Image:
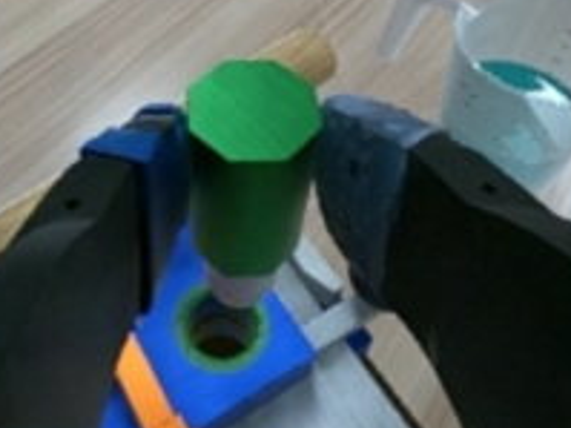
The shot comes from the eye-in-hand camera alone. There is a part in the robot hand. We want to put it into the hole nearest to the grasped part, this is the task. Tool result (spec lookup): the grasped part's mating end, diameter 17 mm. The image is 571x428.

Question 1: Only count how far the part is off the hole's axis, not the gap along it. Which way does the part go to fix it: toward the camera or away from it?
Away from the camera, 3.2 mm.
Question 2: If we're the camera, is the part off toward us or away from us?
toward us
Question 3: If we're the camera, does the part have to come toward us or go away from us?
away from us
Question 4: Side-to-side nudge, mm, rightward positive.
-4.5 mm
